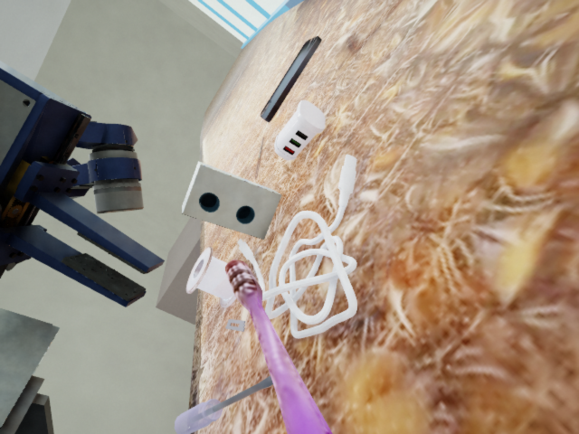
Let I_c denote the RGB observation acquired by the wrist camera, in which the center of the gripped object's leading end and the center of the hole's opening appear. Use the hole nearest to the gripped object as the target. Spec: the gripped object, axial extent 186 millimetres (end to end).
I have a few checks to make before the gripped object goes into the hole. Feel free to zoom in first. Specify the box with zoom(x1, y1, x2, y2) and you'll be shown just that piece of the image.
zoom(130, 150, 320, 340)
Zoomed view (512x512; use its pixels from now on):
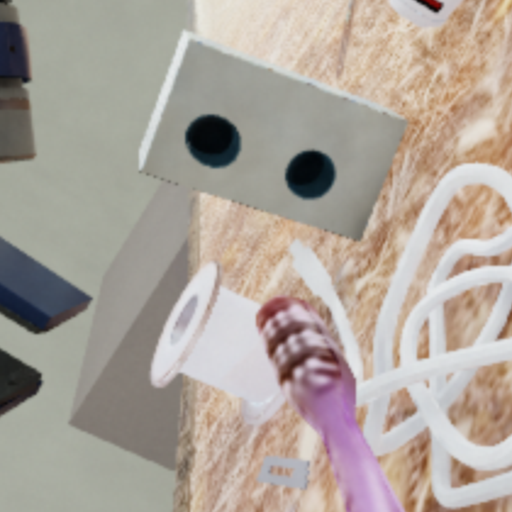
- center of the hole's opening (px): (213, 141)
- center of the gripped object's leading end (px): (282, 308)
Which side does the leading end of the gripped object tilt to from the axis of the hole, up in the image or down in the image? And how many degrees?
up, 13°
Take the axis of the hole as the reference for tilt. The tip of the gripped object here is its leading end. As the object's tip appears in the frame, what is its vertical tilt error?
Tip tilted up
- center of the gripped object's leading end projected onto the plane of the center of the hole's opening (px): (216, 151)
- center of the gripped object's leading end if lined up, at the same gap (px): (277, 292)
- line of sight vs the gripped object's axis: 37°
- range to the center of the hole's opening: 33.5 cm
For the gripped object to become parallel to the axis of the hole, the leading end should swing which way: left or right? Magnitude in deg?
right, 5°
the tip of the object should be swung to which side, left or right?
right
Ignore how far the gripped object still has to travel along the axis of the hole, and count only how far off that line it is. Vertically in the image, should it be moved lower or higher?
Higher
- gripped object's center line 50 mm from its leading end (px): (359, 480)
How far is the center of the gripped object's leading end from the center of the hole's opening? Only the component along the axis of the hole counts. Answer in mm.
Can't tell exactly when looking along the axis: probably 128 to 162 mm. A look from the side would help.
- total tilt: 13°
